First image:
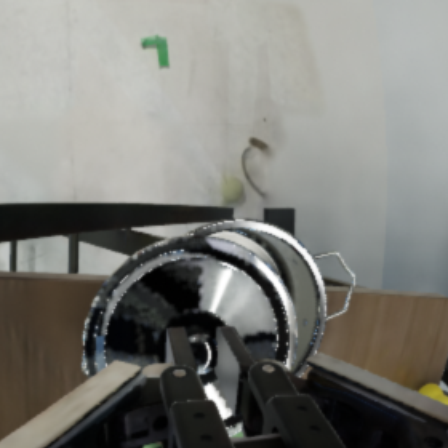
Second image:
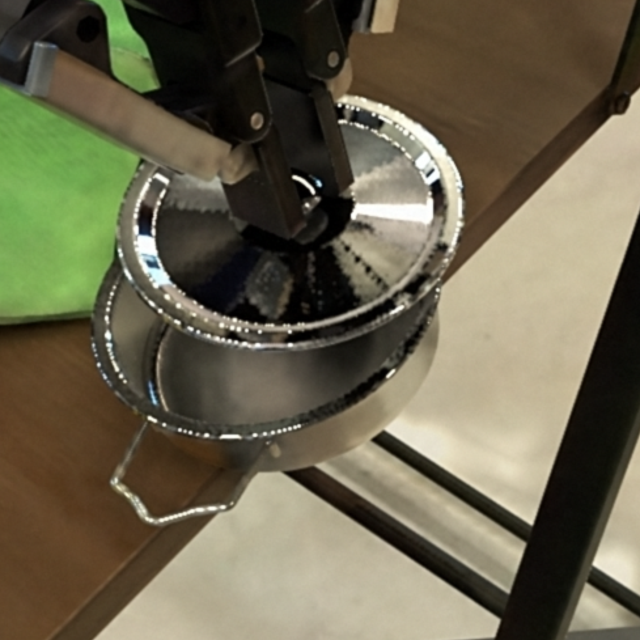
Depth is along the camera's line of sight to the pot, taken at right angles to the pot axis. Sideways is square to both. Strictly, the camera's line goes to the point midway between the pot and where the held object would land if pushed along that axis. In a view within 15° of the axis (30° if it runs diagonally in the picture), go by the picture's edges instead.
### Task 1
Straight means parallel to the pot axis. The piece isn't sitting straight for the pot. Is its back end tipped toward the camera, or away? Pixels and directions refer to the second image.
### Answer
Toward
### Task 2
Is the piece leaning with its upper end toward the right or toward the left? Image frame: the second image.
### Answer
Its upper end is leaning toward the right.
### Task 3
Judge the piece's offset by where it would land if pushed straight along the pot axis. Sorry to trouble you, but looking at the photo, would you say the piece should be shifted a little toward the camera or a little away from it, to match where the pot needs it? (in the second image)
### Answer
toward
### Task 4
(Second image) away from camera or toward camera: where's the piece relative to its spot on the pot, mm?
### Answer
away from camera, 18 mm
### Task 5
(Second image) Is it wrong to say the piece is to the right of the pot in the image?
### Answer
No
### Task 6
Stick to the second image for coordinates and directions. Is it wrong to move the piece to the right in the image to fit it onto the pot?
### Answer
Yes
